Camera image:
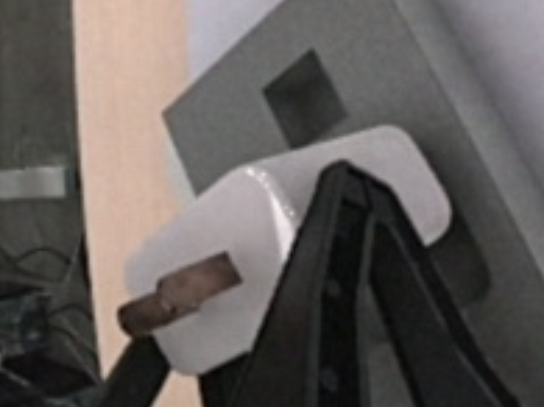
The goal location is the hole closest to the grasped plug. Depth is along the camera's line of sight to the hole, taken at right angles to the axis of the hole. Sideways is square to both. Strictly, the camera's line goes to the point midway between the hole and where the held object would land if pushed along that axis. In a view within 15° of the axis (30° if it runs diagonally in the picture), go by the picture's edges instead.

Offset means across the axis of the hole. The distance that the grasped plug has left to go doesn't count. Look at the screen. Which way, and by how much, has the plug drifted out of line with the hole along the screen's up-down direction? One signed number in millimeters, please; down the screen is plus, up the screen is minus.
-16.3 mm
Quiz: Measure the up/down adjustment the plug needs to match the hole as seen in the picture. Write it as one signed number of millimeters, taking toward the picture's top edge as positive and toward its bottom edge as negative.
-16.3 mm
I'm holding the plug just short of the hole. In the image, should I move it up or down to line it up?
down
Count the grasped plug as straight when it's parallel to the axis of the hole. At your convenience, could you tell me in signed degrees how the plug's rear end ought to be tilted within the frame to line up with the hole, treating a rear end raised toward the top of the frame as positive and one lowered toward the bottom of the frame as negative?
+6.5°
